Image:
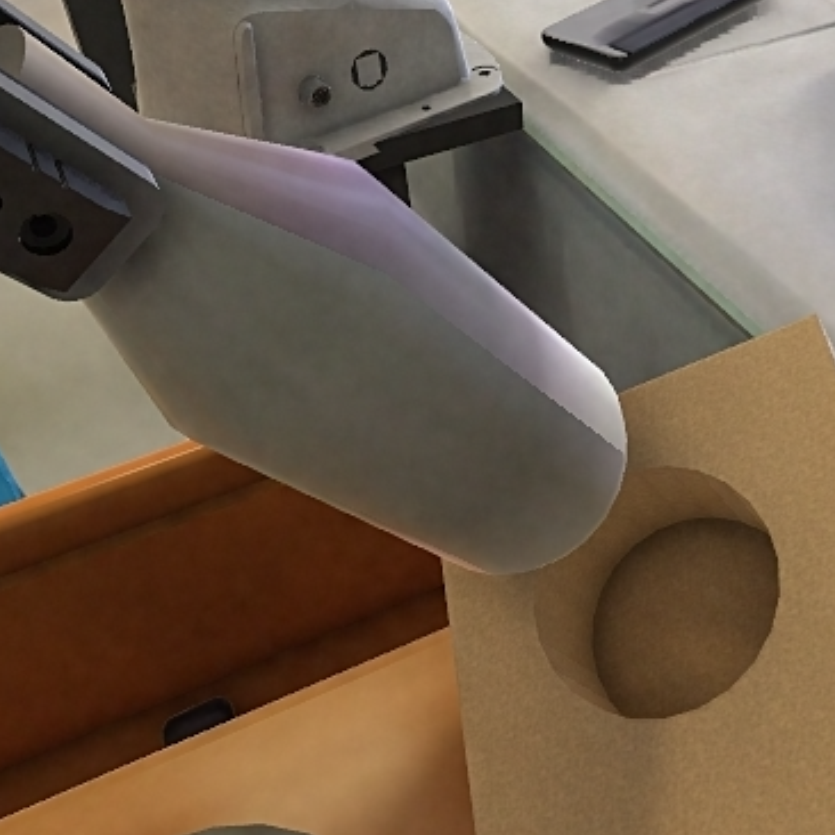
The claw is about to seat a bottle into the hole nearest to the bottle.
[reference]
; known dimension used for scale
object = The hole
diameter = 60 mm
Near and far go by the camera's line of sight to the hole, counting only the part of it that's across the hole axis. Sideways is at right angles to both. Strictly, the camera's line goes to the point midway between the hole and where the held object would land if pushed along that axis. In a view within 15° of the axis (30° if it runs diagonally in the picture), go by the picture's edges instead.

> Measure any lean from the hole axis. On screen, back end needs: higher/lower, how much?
Higher, 5°
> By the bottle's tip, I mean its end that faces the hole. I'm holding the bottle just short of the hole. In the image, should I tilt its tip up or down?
Down
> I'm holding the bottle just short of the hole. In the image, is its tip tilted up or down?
Up
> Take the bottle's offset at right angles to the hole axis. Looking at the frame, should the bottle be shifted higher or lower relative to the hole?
Lower
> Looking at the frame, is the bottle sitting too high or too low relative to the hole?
Too high
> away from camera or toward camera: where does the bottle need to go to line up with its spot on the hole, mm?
toward camera, 33.5 mm
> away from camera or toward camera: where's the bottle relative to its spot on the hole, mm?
away from camera, 33.5 mm
